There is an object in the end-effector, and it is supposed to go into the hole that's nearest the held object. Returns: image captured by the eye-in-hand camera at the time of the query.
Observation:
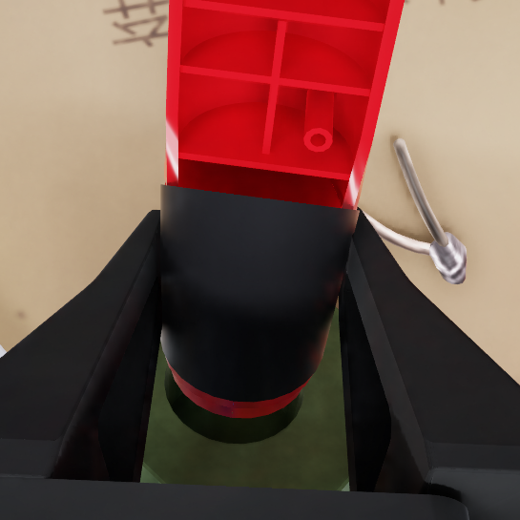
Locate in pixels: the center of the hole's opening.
(235, 381)
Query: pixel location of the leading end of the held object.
(239, 358)
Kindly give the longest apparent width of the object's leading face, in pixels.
139
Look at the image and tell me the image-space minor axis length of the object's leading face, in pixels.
111
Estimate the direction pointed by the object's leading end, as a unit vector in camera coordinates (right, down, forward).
[-0.09, 0.73, 0.68]
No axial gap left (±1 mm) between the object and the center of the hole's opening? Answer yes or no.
No
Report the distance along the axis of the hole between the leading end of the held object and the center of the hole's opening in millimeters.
27.9 mm
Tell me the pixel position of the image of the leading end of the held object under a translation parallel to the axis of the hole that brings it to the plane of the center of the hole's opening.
(230, 420)
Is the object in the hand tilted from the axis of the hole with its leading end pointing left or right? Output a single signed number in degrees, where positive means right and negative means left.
1
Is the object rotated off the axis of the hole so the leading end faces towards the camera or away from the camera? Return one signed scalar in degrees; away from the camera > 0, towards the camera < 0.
-1
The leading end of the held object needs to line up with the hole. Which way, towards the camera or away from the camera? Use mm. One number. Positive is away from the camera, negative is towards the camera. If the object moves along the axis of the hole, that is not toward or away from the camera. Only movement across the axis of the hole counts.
13.1
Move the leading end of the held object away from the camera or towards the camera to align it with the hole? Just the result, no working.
Away
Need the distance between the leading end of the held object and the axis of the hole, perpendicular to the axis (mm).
13.1
